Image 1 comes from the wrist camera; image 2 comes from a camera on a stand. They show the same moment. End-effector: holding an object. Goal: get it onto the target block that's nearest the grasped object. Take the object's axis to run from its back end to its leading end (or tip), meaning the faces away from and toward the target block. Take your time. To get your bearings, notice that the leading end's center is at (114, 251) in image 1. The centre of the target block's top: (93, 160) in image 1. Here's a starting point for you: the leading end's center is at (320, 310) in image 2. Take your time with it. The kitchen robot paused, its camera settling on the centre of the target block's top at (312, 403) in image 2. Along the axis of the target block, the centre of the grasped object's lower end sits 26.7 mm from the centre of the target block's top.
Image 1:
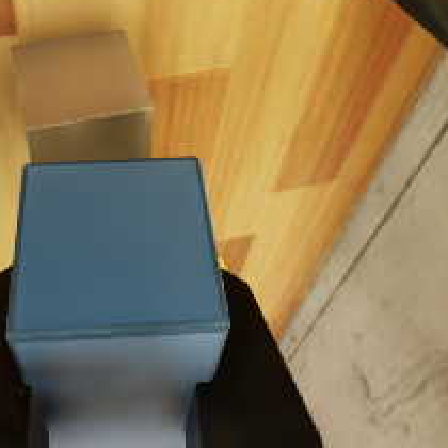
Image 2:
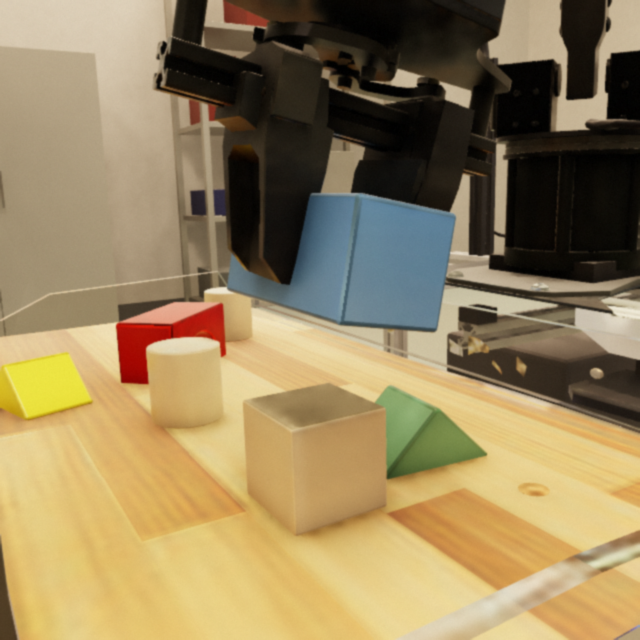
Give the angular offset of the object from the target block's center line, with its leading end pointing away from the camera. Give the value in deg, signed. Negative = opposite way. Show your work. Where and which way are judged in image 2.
If it were straight, the object would be seen about 80° from end-on
It's seen about 85° from end-on
Its back end leans 85 - 80 = 5° farther from the camera, so its leading end points closer to the camera
Answer: -5
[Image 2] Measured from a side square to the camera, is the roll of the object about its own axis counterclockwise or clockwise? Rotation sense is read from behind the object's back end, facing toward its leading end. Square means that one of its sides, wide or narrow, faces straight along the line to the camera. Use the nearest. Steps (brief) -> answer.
Across its leading end, its midline runs from (273, 305) to (364, 314)
Square to the camera, that would run from (267, 302) to (374, 317)
So it's rolled about 33° counterclockwise
Answer: counterclockwise
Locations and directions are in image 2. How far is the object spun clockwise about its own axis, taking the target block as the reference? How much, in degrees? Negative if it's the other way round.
-1
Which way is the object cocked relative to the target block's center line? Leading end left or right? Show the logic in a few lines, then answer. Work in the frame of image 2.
Leading end at (320, 310)
20 mm back along its center line: (332, 234)
If it were straight, that would be at (318, 233)
The difference has a component of 13.4 px right
At about 3.85 px/mm, that's 13.4 / 3.85 = 3.5 mm
Its back end leans asin(3.5 / 20) = 10° that way, so its leading end points left
Answer: left
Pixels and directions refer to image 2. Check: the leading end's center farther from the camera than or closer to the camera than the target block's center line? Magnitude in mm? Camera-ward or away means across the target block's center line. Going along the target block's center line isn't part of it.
3.1 mm closer
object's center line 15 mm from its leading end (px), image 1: (117, 326)
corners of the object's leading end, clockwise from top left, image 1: (21, 160), (200, 152), (176, 312), (56, 319)
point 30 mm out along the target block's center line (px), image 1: (124, 275)
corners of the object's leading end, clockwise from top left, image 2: (225, 290), (308, 299), (438, 333), (339, 326)
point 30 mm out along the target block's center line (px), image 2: (308, 296)
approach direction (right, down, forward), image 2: [0.03, 0.98, 0.19]
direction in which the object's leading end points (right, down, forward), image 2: [-0.14, 0.98, 0.10]
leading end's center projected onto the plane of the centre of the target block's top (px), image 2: (323, 406)
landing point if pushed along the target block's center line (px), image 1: (88, 150)
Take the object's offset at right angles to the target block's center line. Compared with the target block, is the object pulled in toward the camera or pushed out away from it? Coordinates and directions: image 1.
Pulled in
